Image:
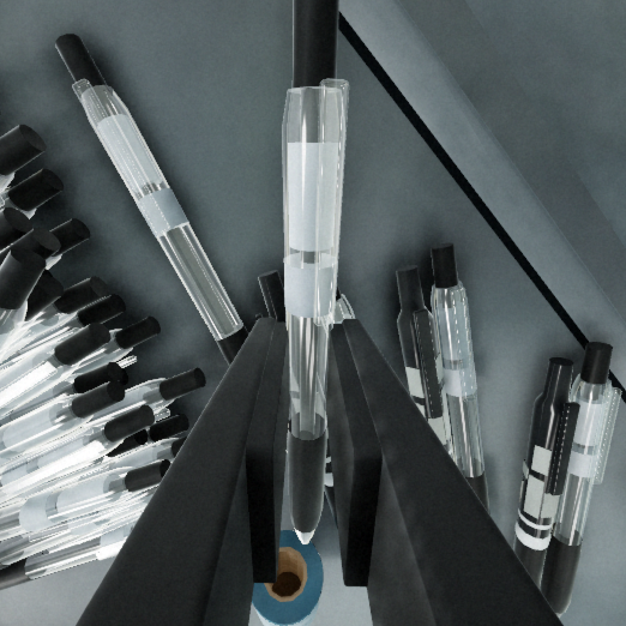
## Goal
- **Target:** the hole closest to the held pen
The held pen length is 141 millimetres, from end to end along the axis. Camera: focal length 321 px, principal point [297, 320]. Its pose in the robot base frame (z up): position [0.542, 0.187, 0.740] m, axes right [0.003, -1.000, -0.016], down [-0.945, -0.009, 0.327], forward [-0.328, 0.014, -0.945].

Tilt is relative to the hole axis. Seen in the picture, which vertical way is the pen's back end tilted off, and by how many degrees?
Up, 11°
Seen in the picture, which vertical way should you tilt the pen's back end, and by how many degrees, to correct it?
Down, 11°
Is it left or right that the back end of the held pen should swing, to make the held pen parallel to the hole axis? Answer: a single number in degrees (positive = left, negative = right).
0
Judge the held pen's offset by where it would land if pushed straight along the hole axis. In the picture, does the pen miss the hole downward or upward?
It misses upward in the picture.
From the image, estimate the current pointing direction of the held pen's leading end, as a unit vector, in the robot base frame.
[-0.98, 0.00, -0.18]
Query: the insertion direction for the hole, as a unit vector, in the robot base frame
[-0.93, 0.00, -0.37]
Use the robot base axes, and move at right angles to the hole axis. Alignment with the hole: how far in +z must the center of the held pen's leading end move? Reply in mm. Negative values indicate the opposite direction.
8
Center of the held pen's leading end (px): [304, 541]
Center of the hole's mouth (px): [285, 572]
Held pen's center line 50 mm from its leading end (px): [306, 443]
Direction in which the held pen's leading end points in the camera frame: [0.00, 0.87, 0.49]
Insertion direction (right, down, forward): [0.00, 0.76, 0.65]
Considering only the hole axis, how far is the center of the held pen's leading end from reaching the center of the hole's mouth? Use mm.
Hard to tell when looking along the axis: about 0 to 7 mm. A side view would settle it.
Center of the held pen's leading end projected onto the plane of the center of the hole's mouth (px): [304, 542]
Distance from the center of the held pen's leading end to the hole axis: 11 mm
